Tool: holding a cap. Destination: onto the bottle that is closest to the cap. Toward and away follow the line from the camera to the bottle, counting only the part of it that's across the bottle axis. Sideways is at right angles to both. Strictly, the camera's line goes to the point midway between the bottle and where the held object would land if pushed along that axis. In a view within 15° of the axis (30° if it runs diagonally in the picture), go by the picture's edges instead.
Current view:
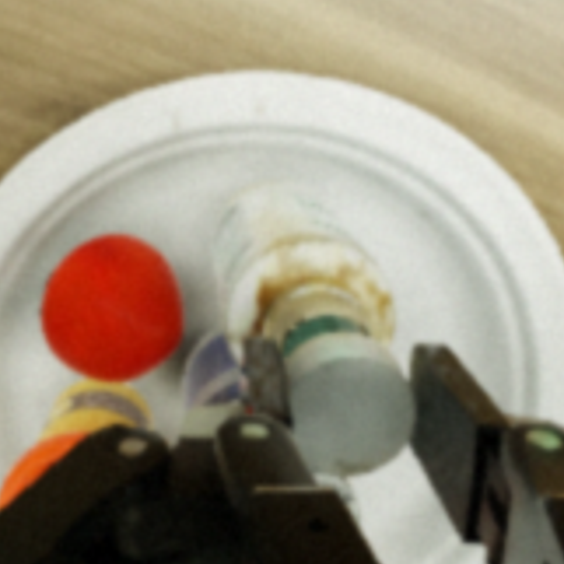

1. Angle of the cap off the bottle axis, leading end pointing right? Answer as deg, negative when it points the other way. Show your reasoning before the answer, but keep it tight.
Leading end at (338, 391)
10 mm back along its center line: (348, 414)
If it were straight, that would be at (348, 415)
The difference has a component of 0.2 px left
At about 5.12 px/mm, that's 0.2 / 5.12 = 0.0 mm
Its back end leans asin(0.0 / 10) = 0° that way
Answer: 0
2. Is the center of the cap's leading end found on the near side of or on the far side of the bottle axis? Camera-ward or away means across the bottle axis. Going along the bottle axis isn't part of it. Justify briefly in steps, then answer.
Leading end at (338, 391), bottle at (326, 356)
Gap along the axis ≈ 9.7 mm
Pushed straight on, it lands at (330, 371)
Its miss has a component of 15.5 px to the far side
Scale that way ≈ 4.18 px/mm
Offset = 15.5 / 4.18 = 3.7 mm
Answer: far side
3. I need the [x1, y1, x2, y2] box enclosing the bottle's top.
[278, 311, 374, 400]
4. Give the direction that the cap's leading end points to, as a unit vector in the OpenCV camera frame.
[0.02, -0.24, 0.97]
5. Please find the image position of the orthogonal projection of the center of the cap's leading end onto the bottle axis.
(334, 375)
